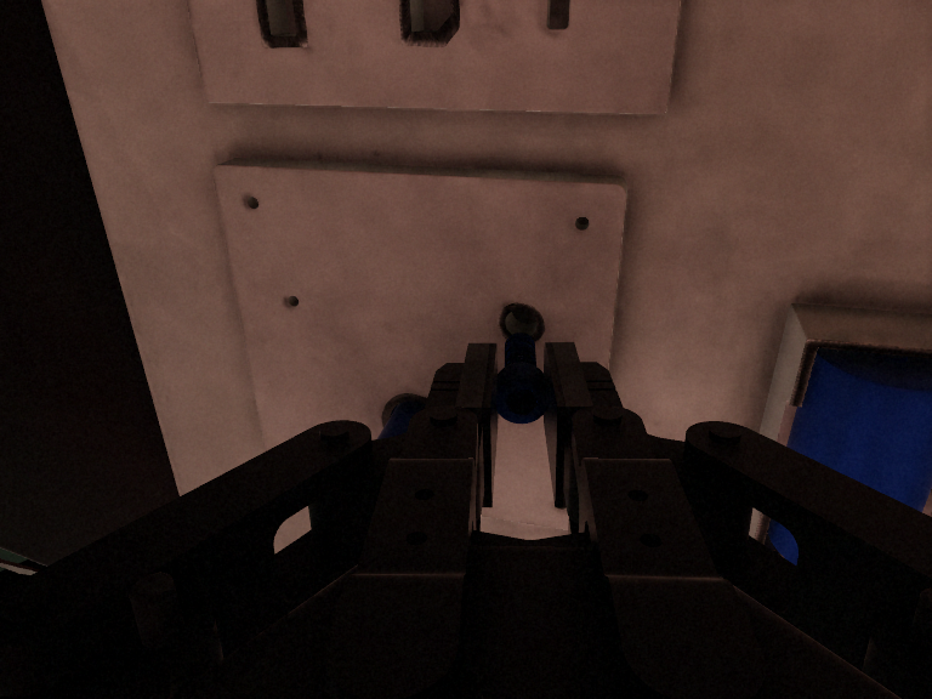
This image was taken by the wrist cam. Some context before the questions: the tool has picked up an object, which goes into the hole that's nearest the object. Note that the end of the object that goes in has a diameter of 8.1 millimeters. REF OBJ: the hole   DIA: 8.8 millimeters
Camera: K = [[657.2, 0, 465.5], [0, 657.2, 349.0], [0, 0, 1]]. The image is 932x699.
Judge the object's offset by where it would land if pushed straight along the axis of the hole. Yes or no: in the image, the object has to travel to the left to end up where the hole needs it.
Yes
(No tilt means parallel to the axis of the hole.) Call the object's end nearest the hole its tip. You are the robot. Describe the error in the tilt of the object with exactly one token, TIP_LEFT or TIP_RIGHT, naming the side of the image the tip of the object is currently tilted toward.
TIP_LEFT
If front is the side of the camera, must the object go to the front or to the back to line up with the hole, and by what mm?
To the front, 3.8 mm.
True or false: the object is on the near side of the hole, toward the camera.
False
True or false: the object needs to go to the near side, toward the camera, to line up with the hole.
True
